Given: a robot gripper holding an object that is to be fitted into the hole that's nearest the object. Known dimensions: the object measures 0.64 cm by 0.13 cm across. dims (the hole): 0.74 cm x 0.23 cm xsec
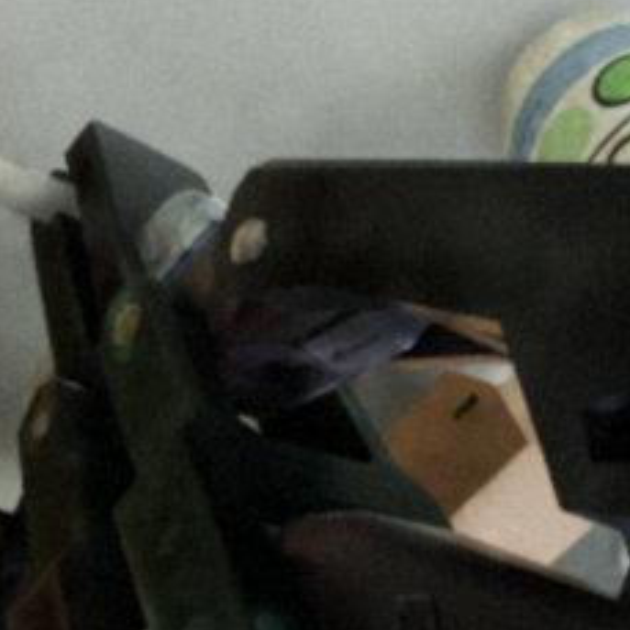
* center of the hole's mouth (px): [465, 406]
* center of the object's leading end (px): [509, 374]
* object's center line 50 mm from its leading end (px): [351, 315]
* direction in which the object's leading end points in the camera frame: [0.71, 0.30, 0.64]
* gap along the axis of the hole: 1.2 mm
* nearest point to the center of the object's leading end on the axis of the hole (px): [461, 405]
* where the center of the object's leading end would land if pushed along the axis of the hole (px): [512, 375]
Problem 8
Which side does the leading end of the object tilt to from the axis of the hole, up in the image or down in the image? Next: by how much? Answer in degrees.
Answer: 0 degrees
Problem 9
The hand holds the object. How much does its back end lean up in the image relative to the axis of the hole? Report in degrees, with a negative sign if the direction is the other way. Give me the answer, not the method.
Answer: 0
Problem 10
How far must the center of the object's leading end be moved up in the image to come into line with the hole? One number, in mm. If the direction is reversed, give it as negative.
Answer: -9.7
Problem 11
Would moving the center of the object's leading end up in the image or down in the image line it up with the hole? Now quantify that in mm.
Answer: down, 9.7 mm
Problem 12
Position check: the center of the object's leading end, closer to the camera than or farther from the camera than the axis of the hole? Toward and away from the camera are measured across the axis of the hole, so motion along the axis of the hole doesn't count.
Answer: closer
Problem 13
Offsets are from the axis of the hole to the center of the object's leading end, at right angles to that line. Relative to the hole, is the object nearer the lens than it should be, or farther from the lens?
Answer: Nearer
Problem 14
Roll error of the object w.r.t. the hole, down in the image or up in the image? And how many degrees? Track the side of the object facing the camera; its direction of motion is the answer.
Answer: Can't tell exactly from this view: somewhere between 25 degrees up and 5 degrees down. I'd look again from closer, or from another side.
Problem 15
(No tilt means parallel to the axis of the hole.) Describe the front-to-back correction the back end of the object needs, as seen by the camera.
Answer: Leaning away from the camera
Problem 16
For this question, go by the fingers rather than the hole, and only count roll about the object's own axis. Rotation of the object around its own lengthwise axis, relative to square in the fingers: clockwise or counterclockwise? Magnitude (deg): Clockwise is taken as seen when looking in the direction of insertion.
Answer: Unclear from this view: probably between 6 degrees clockwise and 24 degrees counterclockwise. A closer look or another angle would help.
